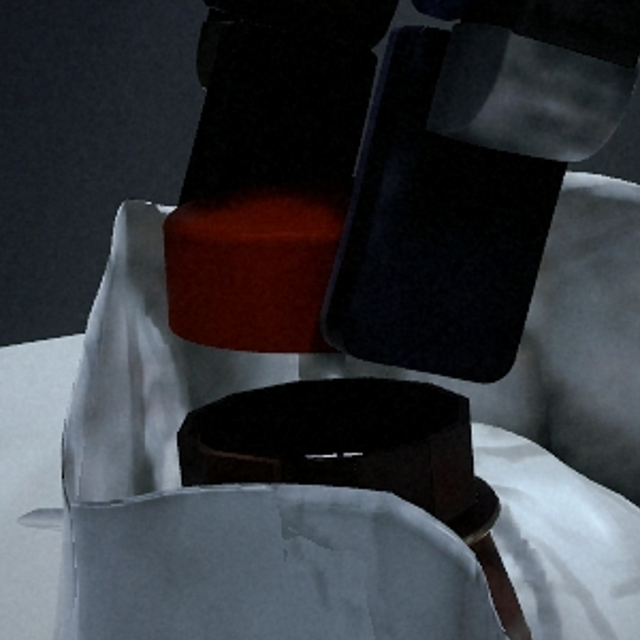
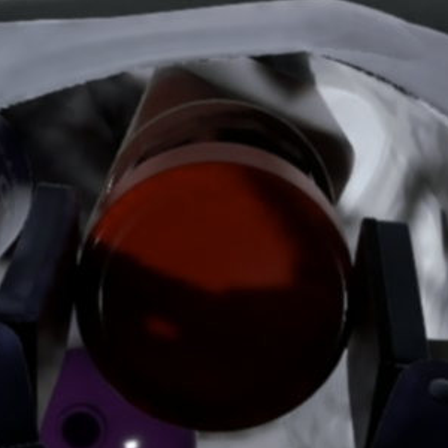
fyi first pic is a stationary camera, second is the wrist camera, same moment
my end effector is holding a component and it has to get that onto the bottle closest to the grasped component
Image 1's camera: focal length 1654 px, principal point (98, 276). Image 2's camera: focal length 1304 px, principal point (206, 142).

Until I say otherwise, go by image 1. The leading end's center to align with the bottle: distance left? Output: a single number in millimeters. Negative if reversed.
3.5
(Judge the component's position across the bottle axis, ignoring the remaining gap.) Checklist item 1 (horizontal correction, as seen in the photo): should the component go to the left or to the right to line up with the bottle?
Left
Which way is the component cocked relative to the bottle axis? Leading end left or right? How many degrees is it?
2° left
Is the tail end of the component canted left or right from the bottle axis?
Right
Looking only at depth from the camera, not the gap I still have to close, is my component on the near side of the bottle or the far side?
It's on the far side.
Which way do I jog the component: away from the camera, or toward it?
toward
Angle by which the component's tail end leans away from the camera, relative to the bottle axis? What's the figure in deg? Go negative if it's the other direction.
1
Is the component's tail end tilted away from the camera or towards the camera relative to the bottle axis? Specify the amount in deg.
1° away
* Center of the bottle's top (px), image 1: (322, 415)
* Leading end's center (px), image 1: (340, 312)
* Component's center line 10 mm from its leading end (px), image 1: (335, 235)
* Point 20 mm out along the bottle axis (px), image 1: (308, 263)
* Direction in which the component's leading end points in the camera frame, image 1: [0.08, 0.98, 0.18]
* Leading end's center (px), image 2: (215, 274)
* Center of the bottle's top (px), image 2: (218, 232)
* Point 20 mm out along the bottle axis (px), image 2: (218, 263)
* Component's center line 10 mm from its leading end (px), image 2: (215, 293)
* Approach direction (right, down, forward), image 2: [0.01, -0.17, 0.99]
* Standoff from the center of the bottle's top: 12.9 mm
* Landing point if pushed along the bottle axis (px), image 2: (215, 254)
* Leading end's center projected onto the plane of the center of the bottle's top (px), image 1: (349, 409)
